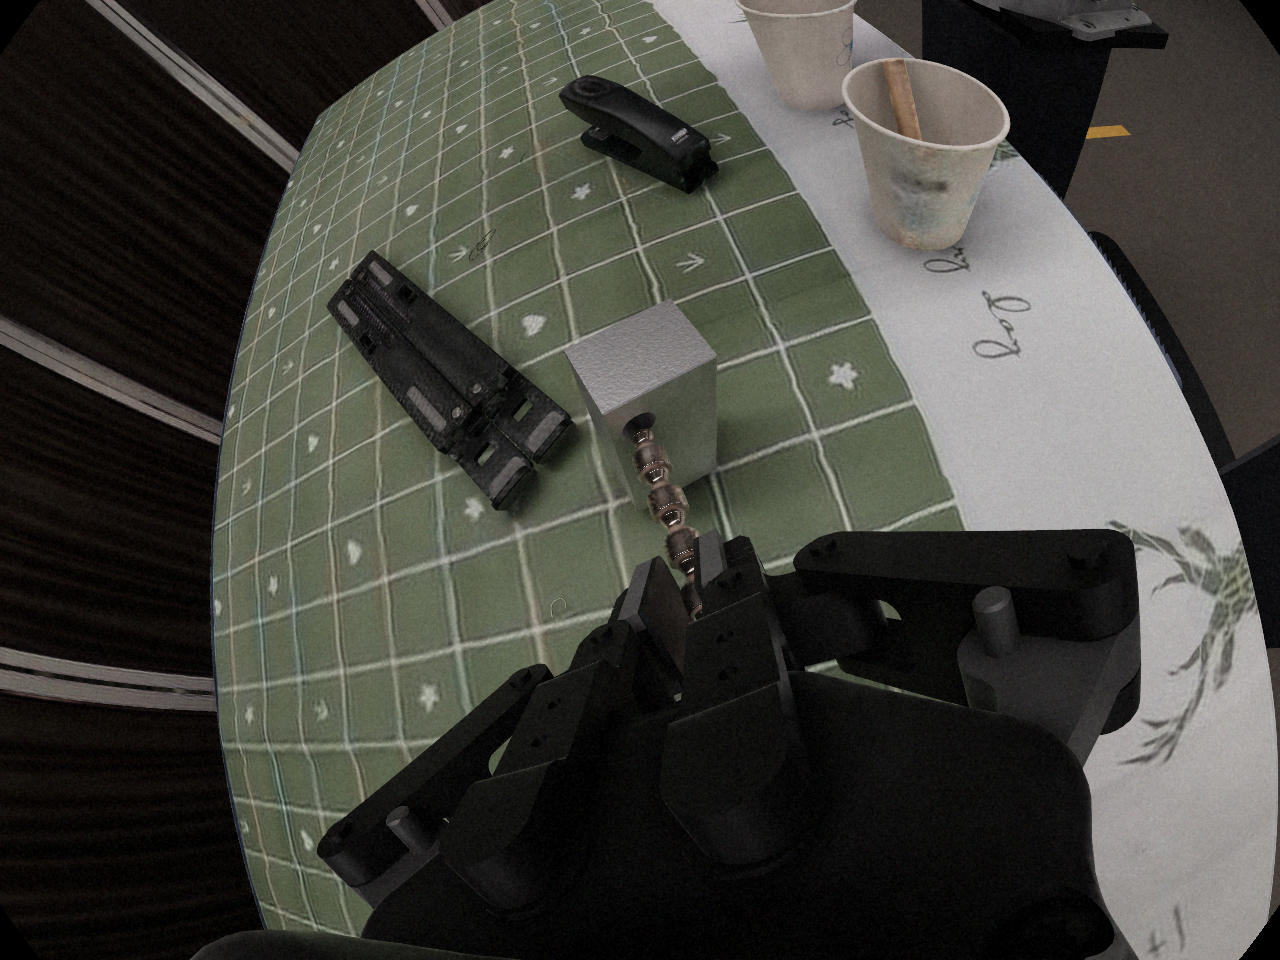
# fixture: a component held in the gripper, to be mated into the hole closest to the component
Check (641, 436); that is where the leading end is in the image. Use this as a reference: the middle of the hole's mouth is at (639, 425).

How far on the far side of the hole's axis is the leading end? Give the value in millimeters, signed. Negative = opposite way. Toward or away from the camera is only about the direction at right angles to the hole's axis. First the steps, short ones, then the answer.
Leading end at (641, 436), hole at (639, 425)
Gap along the axis ≈ 1.3 mm
Pushed straight in, it lands at (639, 433)
Its miss has a component of 6.7 px away from the camera
Scale that way ≈ 1.47 px/mm
Offset = 6.7 / 1.47 = 4.6 mm
Answer: 4.6

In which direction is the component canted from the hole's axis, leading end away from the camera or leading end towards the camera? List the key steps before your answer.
If it were straight, the component would be seen about 62° from end-on
It's seen about 53° from end-on
Its rear end leans 62 - 53 = 9° towards the camera, so its leading end points away from the camera
Answer: away

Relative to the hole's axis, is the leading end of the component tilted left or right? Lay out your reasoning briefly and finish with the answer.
Leading end at (641, 436)
30 mm back along its center line: (670, 510)
If it were straight, that would be at (687, 509)
The difference has a component of 15.0 px left
At about 3.29 px/mm, that's 15.0 / 3.29 = 4.6 mm
Its rear end leans asin(4.6 / 30) = 9° that way, so its leading end points right
Answer: right
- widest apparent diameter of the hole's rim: 38 px
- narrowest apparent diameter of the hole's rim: 19 px
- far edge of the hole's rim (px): (643, 433)
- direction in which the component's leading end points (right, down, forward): [-0.29, -0.79, 0.54]
